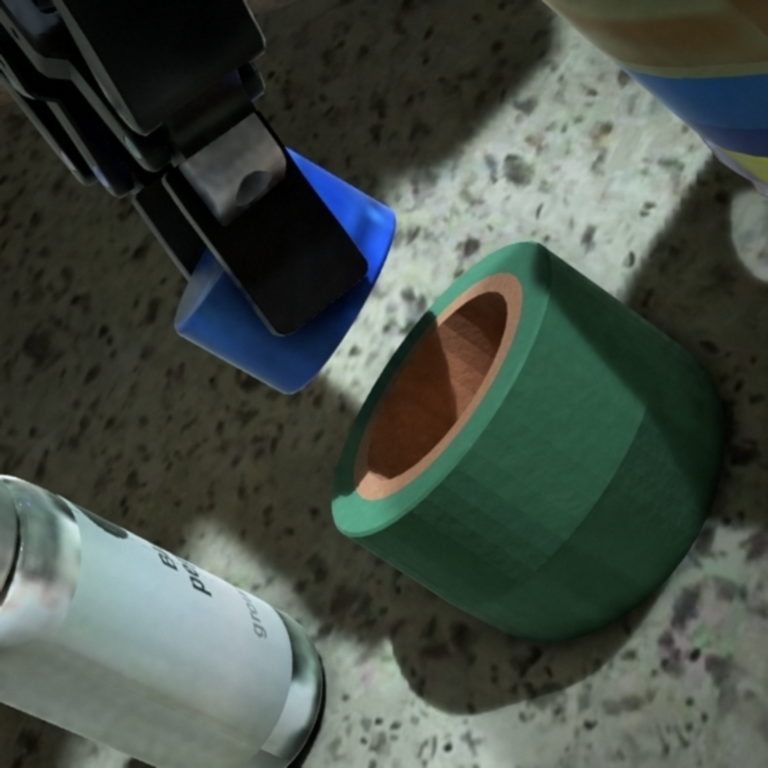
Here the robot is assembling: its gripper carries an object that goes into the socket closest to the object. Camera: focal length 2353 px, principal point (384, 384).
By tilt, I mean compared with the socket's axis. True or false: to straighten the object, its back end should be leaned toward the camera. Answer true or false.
true

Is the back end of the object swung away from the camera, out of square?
Yes

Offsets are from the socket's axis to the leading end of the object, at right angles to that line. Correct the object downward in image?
Yes

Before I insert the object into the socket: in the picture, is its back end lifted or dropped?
Dropped

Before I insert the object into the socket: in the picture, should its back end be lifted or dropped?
Lifted

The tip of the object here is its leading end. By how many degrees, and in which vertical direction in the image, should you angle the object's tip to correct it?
4.6° down

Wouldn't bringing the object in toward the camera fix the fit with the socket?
Yes

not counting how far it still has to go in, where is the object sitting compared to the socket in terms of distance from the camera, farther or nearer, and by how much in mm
farther, 16.0 mm
